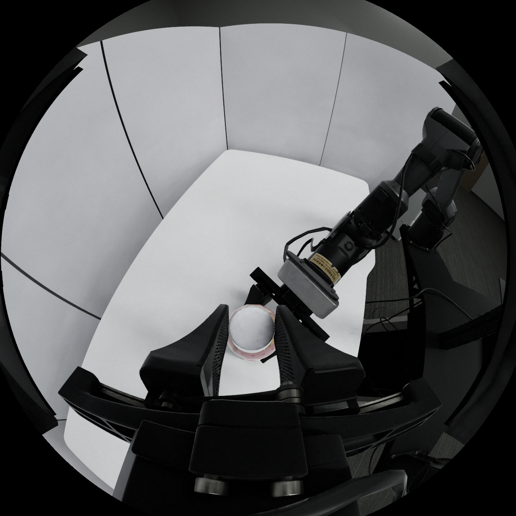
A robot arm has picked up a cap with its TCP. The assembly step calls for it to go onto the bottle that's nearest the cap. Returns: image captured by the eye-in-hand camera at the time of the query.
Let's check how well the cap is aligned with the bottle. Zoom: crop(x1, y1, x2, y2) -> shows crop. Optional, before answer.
crop(200, 300, 300, 400)
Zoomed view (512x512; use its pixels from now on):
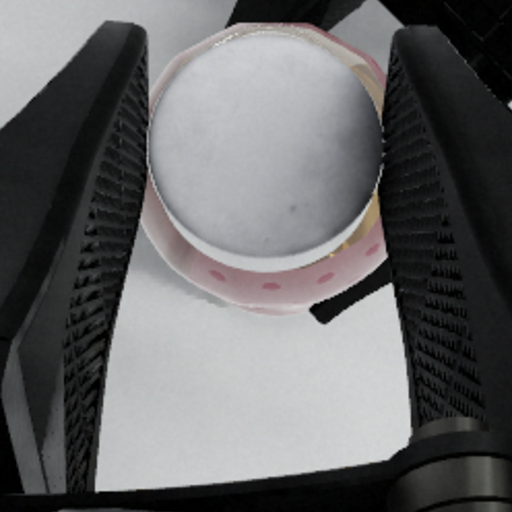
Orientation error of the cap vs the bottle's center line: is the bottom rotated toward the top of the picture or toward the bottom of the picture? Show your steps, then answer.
Bottom at (266, 165)
10 mm back along its center line: (265, 146)
If it were straight, that would be at (264, 152)
The difference has a component of 6.6 px toward the top of the picture
At about 7.55 px/mm, that's 6.6 / 7.55 = 0.9 mm
Its top leans asin(0.9 / 10) = 5° that way, so its bottom points toward the bottom of the picture
Answer: down
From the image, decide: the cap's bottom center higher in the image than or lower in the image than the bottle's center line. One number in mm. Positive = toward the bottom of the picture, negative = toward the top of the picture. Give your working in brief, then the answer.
Bottom at (266, 165), bottle at (267, 97)
Gap along the axis ≈ 21.1 mm
Pushed straight on, it lands at (268, 187)
Its miss has a component of 89.6 px toward the bottom of the picture
Scale that way ≈ 6.04 px/mm
Offset = 89.6 / 6.04 = 14.8 mm
Answer: 14.8
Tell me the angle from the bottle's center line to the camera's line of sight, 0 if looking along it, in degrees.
14
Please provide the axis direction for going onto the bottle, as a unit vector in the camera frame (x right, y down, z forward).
[-0.01, 0.53, 0.85]
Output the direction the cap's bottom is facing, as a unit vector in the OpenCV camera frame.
[-0.02, 0.60, 0.80]
